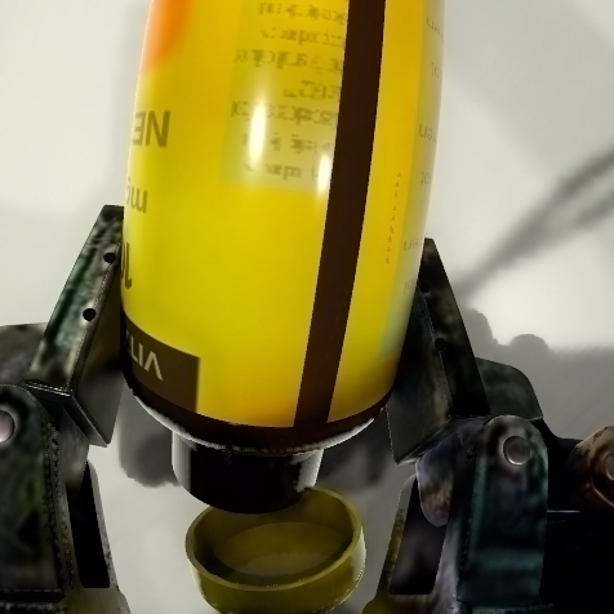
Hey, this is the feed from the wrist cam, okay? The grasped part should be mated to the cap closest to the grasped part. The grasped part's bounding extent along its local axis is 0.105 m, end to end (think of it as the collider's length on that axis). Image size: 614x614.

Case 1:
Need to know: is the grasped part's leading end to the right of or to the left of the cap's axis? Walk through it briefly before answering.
Leading end at x=245, y=462, cap at x=272, y=530
Gap along the axis ≈ 19.5 mm
Pushed straight in, it lands at x=259, y=528
Its miss has a component of 12.1 px left
Scale that way ≈ 4.42 px/mm
Offset = 12.1 / 4.42 = 2.7 mm
Answer: Left
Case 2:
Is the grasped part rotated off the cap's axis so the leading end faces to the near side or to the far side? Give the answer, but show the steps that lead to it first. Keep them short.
If it were straight, the grasped part would be seen about 60° from end-on
It's seen about 48° from end-on
Its back end leans 60 - 48 = 12° to the near side, so its leading end points to the far side
Answer: Far side
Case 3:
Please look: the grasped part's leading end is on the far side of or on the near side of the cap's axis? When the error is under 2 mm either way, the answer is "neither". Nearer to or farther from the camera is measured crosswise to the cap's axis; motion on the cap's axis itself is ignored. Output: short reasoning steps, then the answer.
Leading end at x=245, y=462, cap at x=272, y=530
Gap along the axis ≈ 19.5 mm
Pushed straight in, it lands at x=259, y=528
Its miss has a component of 3.9 px to the far side
Scale that way ≈ 2.58 px/mm
Offset = 3.9 / 2.58 = 1.5 mm
Answer: neither
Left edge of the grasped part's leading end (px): x=172, y=459
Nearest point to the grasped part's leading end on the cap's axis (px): x=258, y=463
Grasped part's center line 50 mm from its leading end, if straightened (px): x=206, y=229
